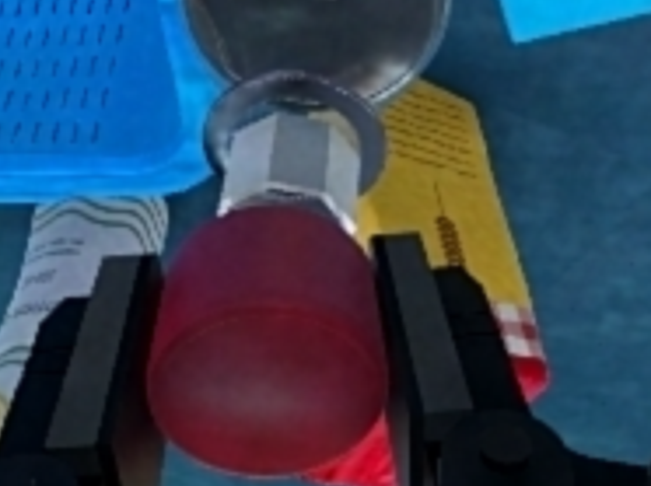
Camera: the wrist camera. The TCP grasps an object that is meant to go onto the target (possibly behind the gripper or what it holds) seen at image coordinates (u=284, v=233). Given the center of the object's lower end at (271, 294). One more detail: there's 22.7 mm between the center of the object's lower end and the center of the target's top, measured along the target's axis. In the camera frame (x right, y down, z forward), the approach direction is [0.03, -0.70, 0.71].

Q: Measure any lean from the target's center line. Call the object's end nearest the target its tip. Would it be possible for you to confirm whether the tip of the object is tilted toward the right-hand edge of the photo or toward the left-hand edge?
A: It is tilted toward the left-hand edge.
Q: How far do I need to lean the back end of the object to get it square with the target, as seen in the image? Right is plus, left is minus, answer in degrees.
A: -4°
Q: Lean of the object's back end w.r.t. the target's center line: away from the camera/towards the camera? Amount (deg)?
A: 14 degrees towards
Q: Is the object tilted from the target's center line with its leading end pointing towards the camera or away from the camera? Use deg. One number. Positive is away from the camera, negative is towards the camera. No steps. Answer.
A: +14
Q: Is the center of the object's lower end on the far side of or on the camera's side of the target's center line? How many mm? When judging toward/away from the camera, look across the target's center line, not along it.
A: 11.8 mm to the camera's side
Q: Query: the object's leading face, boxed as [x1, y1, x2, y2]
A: [163, 204, 375, 374]
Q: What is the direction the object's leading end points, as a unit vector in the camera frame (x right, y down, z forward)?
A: [-0.07, -0.51, 0.86]
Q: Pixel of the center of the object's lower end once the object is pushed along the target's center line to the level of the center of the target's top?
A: (285, 182)
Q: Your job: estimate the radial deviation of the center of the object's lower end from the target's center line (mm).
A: 11.8
